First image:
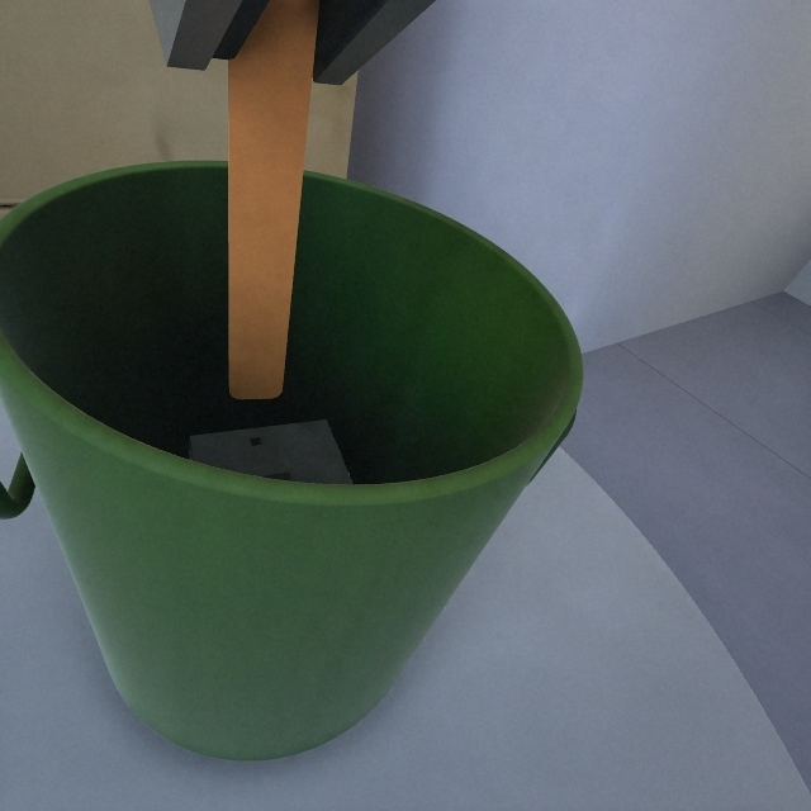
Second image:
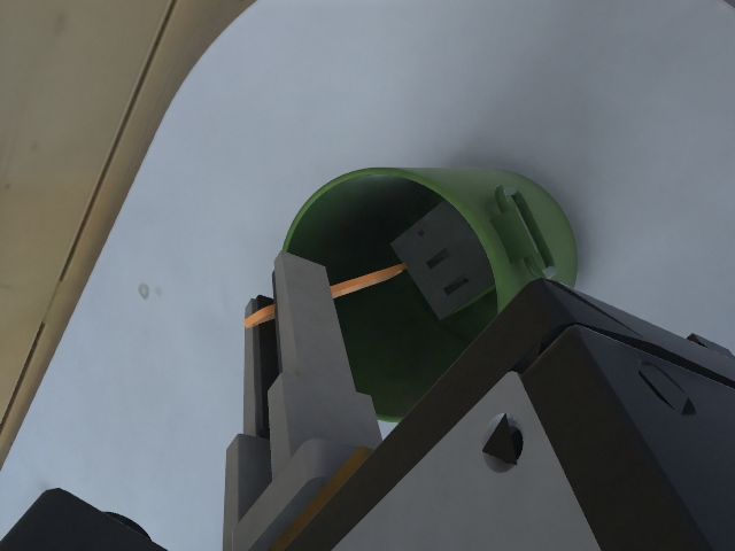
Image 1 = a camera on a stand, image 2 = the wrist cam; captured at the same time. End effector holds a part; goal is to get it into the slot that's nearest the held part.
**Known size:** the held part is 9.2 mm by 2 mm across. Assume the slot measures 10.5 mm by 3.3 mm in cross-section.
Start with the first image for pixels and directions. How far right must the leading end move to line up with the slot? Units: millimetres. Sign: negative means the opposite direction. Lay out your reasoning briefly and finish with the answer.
Leading end at (255, 395), slot at (267, 481)
Gap along the axis ≈ 25.1 mm
Pushed straight in, it lands at (249, 479)
Its miss has a component of 17.7 px left
Scale that way ≈ 4.76 px/mm
Offset = 17.7 / 4.76 = 3.7 mm
So: 3.7
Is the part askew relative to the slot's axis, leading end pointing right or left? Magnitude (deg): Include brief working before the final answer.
Leading end at (255, 395)
50 mm back along its center line: (270, 88)
If it were straight, that would be at (276, 89)
The difference has a component of 6.8 px left
At about 8.92 px/mm, that's 6.8 / 8.92 = 0.8 mm
Its rear end leans asin(0.8 / 50) = 1° that way, so its leading end points right
So: Right, 1°
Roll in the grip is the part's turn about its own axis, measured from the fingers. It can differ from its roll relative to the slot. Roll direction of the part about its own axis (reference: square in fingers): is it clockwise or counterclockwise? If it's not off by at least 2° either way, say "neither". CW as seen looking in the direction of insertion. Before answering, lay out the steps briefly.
Across its leading end, its midline runs from (229, 395) to (280, 394)
Square in the fingers, that would run from (231, 401) to (278, 389)
So it's rolled about 20° clockwise
So: Clockwise
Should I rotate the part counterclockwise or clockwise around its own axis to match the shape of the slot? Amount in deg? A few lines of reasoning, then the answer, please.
Across its leading end, its midline runs from (229, 395) to (280, 394)
Matched to the slot, that would run from (230, 397) to (279, 392)
So it's rolled about 7° clockwise
So: Counterclockwise, 7°
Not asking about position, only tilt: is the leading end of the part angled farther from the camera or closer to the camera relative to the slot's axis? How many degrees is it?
Farther, 1°
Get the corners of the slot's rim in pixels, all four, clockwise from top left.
(241, 479), (289, 471), (292, 483), (243, 491)
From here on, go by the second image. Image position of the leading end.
(398, 270)
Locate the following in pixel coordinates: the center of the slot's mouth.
(438, 258)
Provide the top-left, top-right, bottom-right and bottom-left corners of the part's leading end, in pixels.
(387, 273), (406, 262), (409, 267), (390, 278)
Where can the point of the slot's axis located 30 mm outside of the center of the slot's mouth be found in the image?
(400, 270)
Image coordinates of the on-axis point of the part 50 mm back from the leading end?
(311, 299)
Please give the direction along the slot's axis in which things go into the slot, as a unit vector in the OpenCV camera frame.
[0.52, -0.15, 0.84]
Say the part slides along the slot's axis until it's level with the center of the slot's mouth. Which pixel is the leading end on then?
(429, 260)
